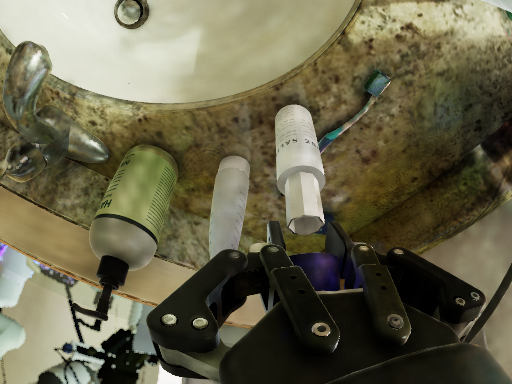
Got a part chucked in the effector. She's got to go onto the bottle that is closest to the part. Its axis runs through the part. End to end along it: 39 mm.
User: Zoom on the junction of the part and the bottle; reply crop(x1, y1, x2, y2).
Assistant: crop(260, 180, 380, 300)
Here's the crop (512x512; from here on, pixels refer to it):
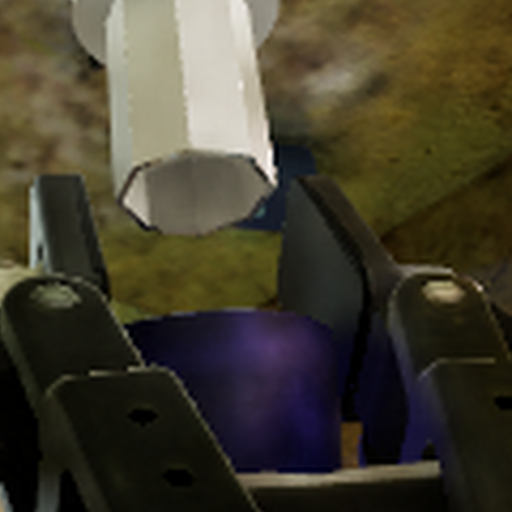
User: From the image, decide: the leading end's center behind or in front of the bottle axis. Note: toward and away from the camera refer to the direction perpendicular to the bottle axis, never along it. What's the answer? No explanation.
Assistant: Behind
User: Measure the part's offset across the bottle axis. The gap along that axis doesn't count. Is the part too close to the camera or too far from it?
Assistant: Too far
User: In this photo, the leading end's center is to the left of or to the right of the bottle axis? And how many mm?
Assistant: Left, 0.2 mm
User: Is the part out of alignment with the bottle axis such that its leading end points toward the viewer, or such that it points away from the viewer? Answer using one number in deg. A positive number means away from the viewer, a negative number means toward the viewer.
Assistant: -10
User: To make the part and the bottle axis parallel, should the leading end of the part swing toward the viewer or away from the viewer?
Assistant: Away
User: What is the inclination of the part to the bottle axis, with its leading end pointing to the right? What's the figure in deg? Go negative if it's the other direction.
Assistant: 1
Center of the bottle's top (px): (195, 194)
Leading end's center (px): (207, 347)
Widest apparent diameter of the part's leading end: 255 px
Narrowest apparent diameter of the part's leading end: 70 px
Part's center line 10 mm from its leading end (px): (210, 418)
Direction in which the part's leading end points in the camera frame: [0.02, -0.85, 0.52]
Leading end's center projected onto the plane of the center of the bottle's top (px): (195, 208)
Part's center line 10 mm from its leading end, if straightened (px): (212, 414)
